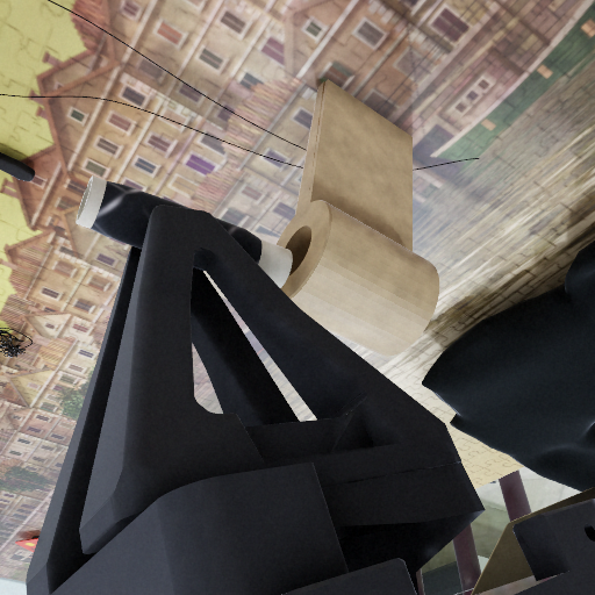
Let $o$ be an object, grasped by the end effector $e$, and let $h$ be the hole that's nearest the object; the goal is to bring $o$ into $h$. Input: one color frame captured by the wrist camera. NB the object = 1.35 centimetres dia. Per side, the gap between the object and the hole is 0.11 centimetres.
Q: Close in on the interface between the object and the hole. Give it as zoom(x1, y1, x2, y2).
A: zoom(70, 90, 370, 390)
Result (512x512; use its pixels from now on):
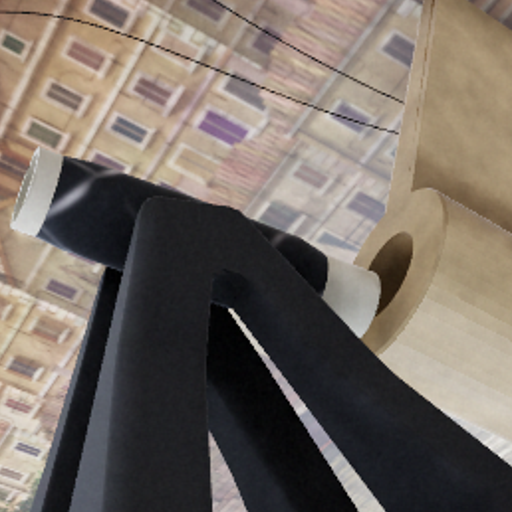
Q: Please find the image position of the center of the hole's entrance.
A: [384, 275]
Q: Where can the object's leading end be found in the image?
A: [361, 306]
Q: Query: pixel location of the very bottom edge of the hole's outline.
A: [362, 318]
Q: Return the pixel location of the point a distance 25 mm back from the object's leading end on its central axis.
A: [212, 254]
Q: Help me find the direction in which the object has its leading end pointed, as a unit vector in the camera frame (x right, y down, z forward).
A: [0.85, 0.29, 0.44]
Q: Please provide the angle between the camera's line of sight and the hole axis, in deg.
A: 68°
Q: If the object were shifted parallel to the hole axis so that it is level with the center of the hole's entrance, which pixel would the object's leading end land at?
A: [376, 314]
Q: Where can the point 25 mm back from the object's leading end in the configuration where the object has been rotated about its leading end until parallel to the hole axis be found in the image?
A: [219, 236]
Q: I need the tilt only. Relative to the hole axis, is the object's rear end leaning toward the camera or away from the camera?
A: Toward
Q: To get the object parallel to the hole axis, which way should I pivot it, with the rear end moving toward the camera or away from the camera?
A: Away
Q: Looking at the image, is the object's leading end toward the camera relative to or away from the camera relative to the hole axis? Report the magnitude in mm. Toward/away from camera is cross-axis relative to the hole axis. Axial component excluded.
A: Toward, 4.2 mm
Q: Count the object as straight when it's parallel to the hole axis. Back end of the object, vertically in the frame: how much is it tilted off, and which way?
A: 6°, down
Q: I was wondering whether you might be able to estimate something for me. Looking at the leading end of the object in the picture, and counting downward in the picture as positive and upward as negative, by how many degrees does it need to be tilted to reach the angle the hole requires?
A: +6°
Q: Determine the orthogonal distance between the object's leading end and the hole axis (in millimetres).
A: 7.5 mm
